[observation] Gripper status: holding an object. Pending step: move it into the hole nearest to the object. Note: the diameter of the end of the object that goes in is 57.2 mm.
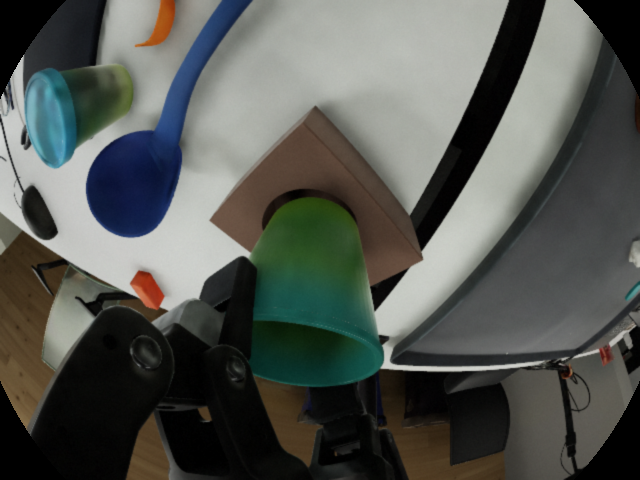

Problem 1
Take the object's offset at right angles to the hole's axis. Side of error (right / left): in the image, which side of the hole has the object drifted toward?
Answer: Right
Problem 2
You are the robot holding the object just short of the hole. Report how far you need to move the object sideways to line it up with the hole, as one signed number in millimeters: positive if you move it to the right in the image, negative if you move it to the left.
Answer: -2.7 mm
